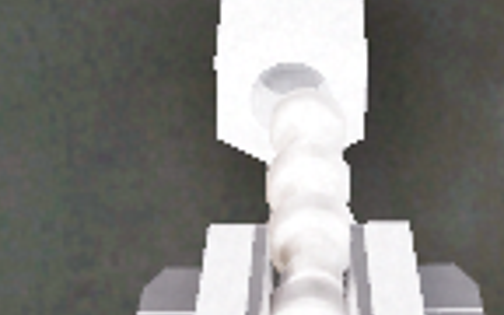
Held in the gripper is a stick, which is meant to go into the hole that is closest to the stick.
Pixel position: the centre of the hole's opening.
(290, 100)

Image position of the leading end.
(307, 122)

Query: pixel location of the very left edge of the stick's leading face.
(268, 122)

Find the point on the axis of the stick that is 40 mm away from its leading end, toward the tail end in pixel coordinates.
(308, 272)

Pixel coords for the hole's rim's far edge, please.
(290, 137)

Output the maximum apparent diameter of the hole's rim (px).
84 px

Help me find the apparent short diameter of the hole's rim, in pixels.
76 px

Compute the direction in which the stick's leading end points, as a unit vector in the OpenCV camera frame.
[0.02, -0.52, 0.85]

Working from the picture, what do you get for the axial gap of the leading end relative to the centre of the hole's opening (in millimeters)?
2.2 mm

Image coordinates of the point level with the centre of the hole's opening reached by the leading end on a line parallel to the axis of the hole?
(307, 115)

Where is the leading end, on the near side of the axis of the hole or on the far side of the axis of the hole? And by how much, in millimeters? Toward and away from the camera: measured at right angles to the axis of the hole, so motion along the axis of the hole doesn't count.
far side, 2.4 mm

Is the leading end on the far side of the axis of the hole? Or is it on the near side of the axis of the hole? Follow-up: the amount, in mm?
far side, 2.4 mm

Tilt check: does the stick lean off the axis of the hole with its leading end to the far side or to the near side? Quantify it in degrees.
0°
